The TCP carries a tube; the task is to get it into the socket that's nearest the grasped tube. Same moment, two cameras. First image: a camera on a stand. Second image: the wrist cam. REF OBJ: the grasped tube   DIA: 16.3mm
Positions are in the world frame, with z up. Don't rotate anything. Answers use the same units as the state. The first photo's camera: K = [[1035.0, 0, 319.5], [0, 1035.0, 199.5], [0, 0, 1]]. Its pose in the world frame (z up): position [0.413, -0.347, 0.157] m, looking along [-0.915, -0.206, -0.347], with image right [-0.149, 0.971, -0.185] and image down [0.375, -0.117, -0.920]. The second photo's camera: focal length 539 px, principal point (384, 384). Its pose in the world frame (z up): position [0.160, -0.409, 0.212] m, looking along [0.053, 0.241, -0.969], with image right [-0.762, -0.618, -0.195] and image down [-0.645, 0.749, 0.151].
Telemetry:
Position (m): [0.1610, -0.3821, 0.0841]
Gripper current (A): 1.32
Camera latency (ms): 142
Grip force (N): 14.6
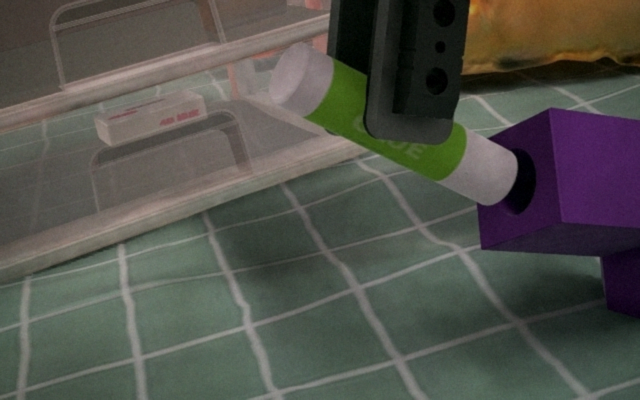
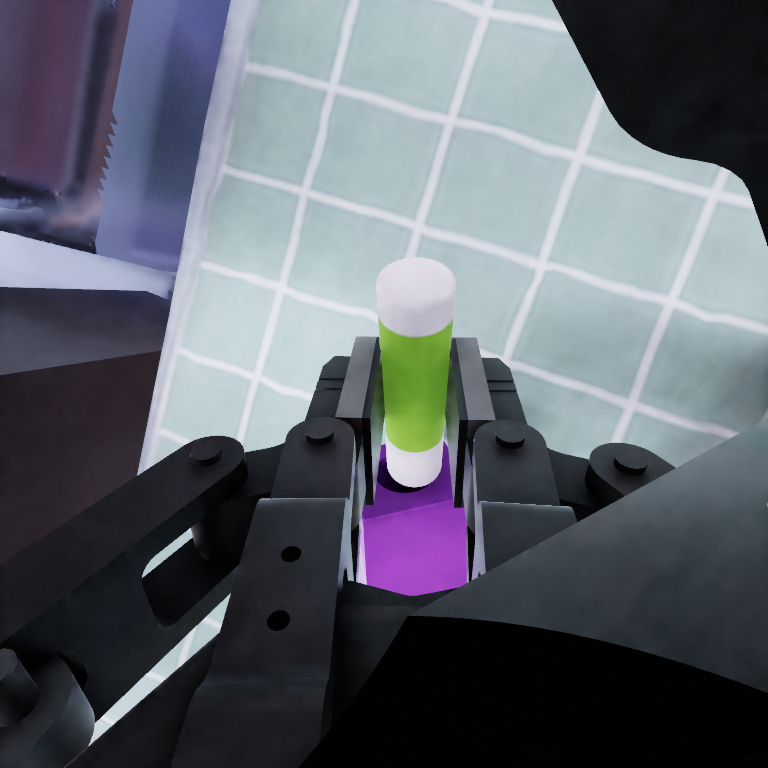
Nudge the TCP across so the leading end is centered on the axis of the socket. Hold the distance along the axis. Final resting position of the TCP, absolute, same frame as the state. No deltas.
[0.1634, -0.3803, 0.0841]

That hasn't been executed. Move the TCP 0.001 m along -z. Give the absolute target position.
[0.1610, -0.3821, 0.0831]
